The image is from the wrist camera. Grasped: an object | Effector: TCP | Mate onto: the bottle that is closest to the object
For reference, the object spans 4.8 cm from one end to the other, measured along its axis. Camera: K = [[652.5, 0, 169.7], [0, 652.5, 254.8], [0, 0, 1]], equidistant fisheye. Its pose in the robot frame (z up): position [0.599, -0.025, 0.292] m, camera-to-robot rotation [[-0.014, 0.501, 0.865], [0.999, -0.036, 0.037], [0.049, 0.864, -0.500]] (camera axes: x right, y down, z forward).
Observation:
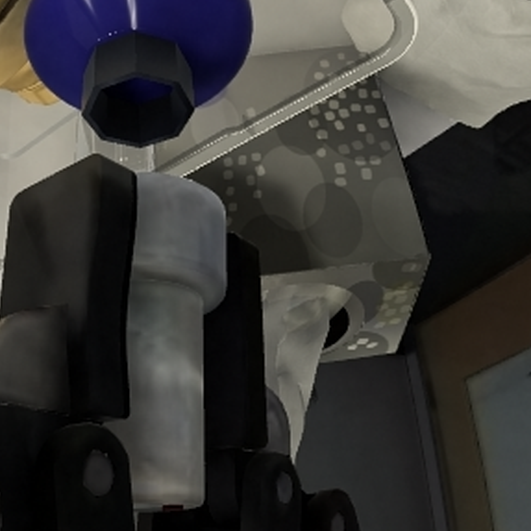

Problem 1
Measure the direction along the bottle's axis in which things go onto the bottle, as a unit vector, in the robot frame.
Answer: [0.00, 0.00, -1.00]
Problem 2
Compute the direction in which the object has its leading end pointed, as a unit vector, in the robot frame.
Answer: [-0.07, 0.02, -1.00]
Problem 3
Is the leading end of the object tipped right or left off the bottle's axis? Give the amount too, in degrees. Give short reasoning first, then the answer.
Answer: Leading end at (142, 216)
30 mm back along its center line: (145, 391)
If it were straight, that would be at (148, 387)
The difference has a component of 3.8 px left
At about 6.72 px/mm, that's 3.8 / 6.72 = 0.6 mm
Its back end leans asin(0.6 / 30) = 1° that way, so its leading end points right
=> Right, 1 degree
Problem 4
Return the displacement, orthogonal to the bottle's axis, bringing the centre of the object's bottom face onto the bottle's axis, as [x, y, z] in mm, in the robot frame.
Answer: [5.0, -0.3, 0.0]
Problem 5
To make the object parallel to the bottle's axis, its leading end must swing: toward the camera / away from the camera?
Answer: Away
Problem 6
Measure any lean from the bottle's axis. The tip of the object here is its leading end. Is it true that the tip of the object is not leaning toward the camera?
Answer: No
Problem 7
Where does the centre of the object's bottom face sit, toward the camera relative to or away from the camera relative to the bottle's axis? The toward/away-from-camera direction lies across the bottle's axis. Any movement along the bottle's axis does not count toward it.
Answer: Toward
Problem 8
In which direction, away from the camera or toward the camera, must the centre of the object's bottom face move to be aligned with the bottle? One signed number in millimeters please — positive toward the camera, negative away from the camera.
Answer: -5.0
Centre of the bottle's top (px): (138, 112)
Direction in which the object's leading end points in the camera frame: [-0.03, -0.90, 0.44]
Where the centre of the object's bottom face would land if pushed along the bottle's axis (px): (139, 95)
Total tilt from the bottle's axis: 4 degrees
